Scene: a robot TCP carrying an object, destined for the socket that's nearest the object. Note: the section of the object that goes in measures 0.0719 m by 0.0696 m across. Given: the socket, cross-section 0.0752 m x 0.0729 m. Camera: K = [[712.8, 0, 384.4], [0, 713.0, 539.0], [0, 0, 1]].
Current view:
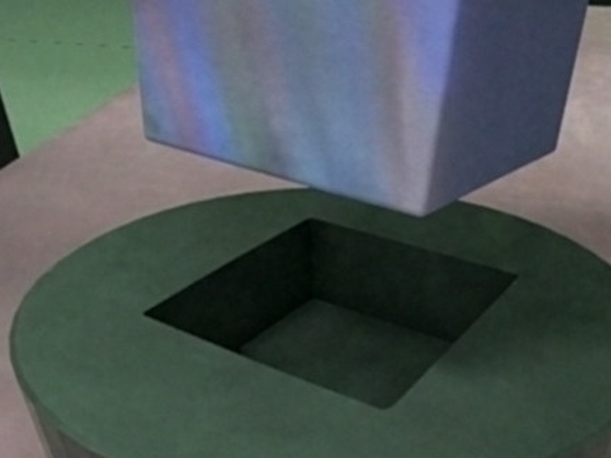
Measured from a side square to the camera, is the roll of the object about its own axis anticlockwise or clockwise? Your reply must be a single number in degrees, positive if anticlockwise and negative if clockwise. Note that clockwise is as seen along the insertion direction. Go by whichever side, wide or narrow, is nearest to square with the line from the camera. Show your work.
Across its leading end, its midline runs from (242, 119) to (506, 181)
Square to the camera, that would run from (207, 133) to (517, 162)
So it's rolled about 31° clockwise
=> -31

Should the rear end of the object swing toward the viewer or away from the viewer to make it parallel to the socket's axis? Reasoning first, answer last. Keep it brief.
If it were straight, the object would be seen about 74° from end-on
It's seen about 78° from end-on
Its rear end leans 78 - 74 = 4° away from the viewer, so its leading end points toward the viewer
=> toward

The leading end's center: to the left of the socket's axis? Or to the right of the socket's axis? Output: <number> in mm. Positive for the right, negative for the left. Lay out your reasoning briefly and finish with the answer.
Leading end at (364, 148), socket at (340, 295)
Gap along the axis ≈ 34.5 mm
Pushed straight in, it lands at (363, 295)
Its miss has a component of 22.7 px to the right
Scale that way ≈ 3.91 px/mm
Offset = 22.7 / 3.91 = 5.8 mm
=> 5.8
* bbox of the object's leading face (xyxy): [128, 103, 566, 220]
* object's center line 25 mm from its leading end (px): (373, 8)
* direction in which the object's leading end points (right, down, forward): [-0.09, 0.76, 0.65]
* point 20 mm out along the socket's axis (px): (339, 214)
